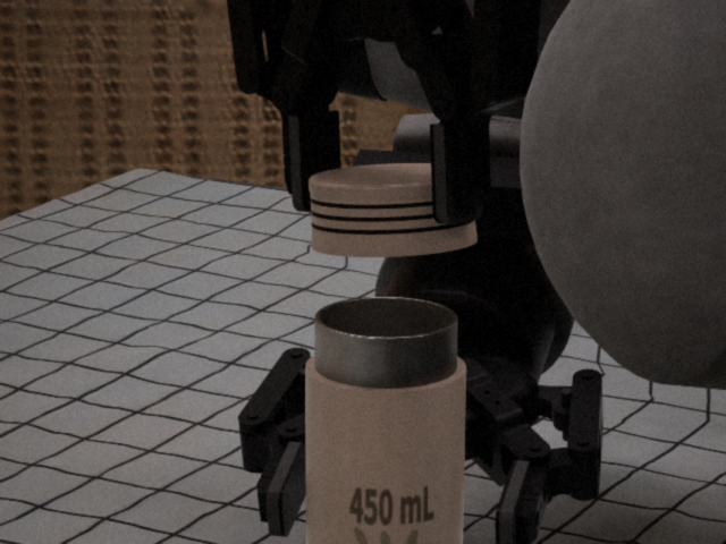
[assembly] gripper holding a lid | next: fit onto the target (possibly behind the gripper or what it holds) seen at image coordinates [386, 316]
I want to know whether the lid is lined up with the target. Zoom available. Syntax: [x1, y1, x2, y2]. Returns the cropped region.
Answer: [270, 120, 530, 380]
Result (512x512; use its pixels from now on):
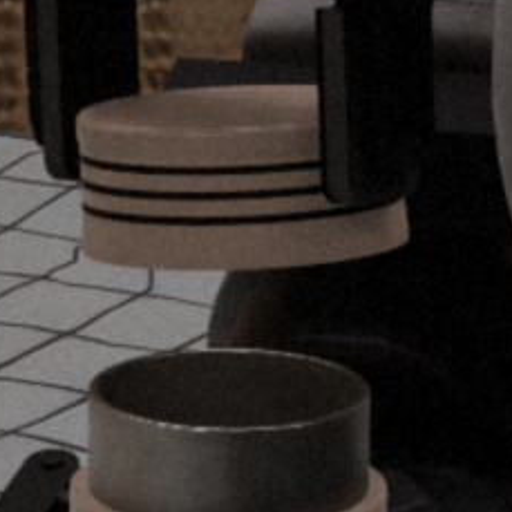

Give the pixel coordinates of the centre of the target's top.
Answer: (229, 387)

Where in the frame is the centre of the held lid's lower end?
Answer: (245, 244)

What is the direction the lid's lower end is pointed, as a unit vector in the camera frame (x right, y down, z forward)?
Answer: [0.04, 0.99, 0.16]

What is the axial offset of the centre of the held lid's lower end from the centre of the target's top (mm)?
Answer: 30

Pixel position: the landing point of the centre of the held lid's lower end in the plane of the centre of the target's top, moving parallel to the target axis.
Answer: (244, 394)

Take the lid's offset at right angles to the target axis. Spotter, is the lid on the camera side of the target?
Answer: Yes

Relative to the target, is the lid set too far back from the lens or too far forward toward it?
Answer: Too far forward toward the lens, 5 mm.

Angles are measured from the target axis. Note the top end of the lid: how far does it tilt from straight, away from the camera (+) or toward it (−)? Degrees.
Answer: 7°

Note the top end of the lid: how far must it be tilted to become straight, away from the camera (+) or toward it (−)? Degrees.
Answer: -7°

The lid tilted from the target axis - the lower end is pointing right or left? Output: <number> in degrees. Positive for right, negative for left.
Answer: 3
